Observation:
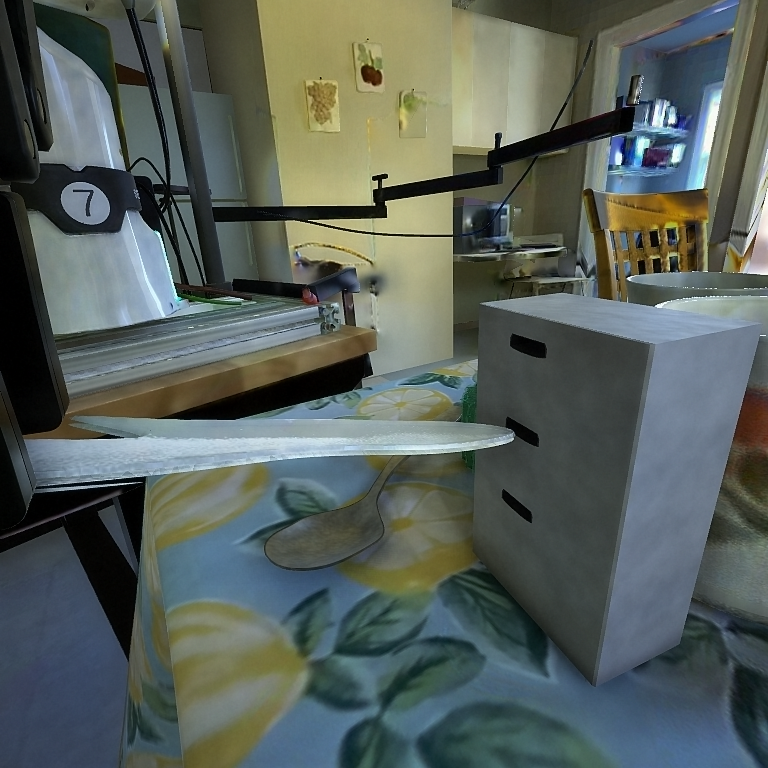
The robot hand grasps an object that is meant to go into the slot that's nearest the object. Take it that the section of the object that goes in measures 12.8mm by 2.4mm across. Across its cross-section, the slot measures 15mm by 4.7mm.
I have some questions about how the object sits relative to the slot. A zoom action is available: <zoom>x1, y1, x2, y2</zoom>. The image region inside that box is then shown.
<zoom>410, 350, 630, 570</zoom>
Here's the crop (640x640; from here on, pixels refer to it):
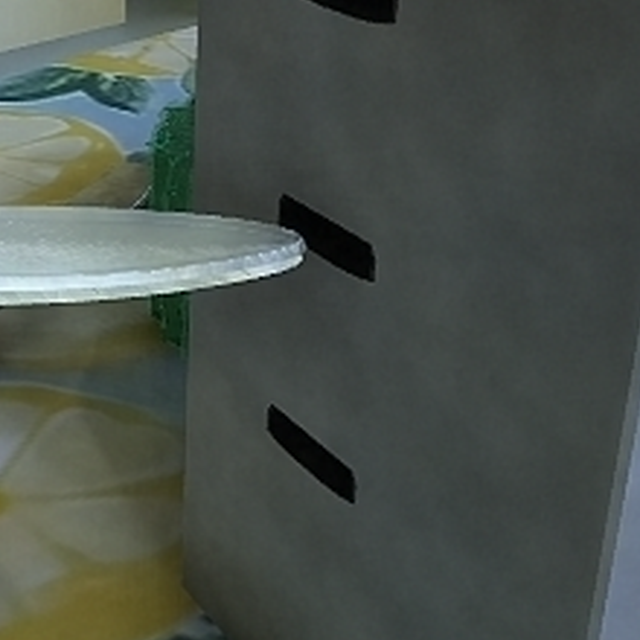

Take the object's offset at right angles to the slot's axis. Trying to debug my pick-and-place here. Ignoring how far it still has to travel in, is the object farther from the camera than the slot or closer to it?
Closer

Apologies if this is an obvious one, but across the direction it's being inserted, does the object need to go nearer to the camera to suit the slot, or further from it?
further

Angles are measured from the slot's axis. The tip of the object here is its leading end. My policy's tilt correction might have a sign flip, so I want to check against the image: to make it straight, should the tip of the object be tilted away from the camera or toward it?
The tip should be tilted toward the camera.

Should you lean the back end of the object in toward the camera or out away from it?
away

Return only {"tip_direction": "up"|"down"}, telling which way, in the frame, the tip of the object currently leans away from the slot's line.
{"tip_direction": "down"}

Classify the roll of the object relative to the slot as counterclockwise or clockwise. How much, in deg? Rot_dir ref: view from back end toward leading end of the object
clockwise, 7°

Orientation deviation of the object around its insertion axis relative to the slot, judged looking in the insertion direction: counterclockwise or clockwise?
clockwise
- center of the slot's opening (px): (324, 238)
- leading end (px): (298, 241)
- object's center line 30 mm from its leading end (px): (96, 251)
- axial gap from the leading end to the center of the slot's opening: 4 mm
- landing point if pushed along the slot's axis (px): (331, 233)
